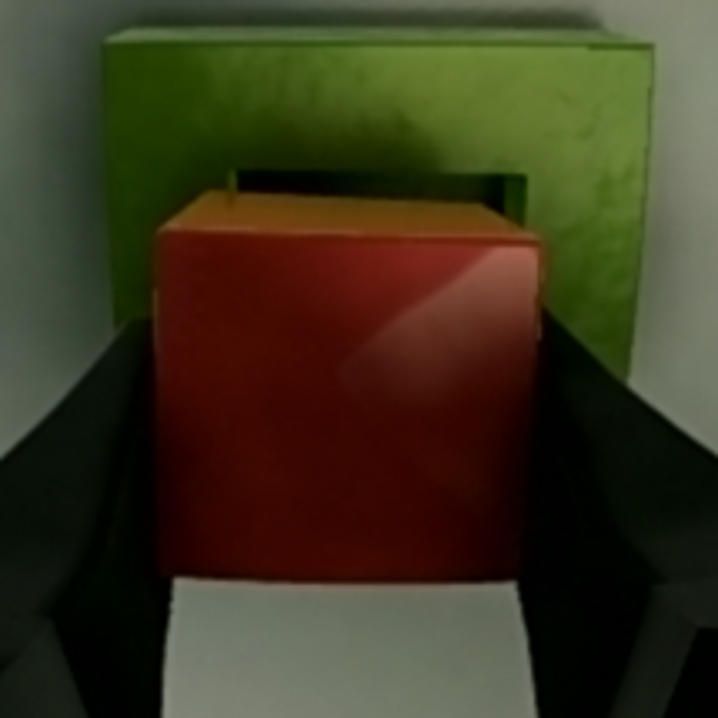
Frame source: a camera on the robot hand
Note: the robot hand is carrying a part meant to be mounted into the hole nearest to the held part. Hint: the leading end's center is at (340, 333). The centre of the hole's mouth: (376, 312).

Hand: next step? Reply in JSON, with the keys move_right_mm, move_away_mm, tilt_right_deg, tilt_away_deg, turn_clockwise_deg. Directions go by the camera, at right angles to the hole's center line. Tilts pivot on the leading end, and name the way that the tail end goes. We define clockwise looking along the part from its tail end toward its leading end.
{"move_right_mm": 5.8, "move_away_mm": 0.9, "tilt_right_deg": 0, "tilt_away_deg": 9, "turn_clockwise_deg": -2}
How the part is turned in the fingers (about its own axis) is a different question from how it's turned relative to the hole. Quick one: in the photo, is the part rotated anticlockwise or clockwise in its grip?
It's rotated clockwise in its grip.
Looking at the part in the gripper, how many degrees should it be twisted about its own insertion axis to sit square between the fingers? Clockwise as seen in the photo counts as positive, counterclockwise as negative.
-3°
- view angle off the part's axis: 13°
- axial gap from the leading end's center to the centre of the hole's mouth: 8.8 mm
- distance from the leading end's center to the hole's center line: 5.8 mm
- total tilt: 9°
